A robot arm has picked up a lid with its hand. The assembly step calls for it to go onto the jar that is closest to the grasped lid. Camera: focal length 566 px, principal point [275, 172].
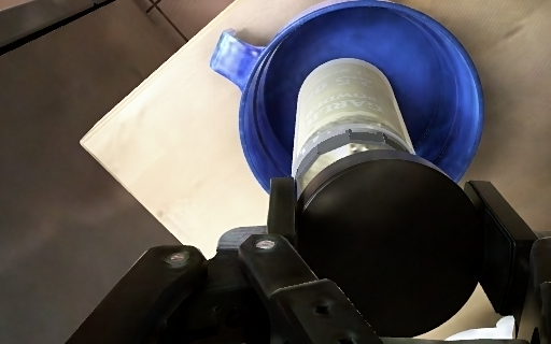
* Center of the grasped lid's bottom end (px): [380, 236]
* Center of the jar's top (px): [358, 199]
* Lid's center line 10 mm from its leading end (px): [386, 249]
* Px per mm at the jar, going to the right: 2.8
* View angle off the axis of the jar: 28°
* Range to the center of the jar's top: 20.4 cm
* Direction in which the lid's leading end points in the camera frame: [0.00, -0.22, 0.97]
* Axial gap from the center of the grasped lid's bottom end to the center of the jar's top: 39.6 mm
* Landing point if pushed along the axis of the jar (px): [367, 177]
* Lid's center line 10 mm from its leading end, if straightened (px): [384, 256]
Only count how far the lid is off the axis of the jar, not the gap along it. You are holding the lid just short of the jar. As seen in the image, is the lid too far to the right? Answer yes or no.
Yes
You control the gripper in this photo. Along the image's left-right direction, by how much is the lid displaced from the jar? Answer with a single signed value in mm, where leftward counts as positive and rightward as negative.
-4.4 mm
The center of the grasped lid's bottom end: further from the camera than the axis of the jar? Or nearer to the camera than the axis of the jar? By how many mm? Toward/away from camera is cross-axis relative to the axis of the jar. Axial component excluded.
Nearer, 7.9 mm
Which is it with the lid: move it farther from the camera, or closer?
Move it farther from the camera, 7.9 mm.
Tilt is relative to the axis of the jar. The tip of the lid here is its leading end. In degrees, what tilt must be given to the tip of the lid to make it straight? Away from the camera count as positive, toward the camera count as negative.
-11°
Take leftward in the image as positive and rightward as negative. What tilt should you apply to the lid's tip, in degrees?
-6°
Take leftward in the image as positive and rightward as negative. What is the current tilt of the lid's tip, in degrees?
6°
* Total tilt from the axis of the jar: 12°
